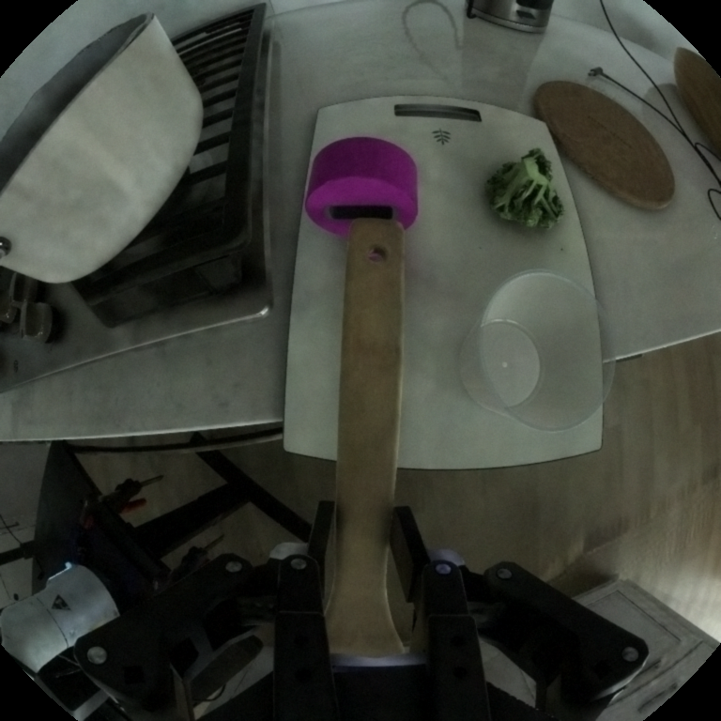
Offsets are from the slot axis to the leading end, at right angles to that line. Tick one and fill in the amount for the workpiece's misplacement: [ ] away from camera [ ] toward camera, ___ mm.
Toward camera, 4 mm

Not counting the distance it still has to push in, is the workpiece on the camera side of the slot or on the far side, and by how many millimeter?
On the camera side, 4 mm.

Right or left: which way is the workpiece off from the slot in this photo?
It's off to the right.

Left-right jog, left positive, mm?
8 mm

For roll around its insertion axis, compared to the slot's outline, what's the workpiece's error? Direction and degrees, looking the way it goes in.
Clockwise 7°

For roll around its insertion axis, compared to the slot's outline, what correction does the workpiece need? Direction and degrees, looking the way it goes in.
Counterclockwise 7°

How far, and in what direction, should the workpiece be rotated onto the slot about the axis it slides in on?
7 degrees counterclockwise
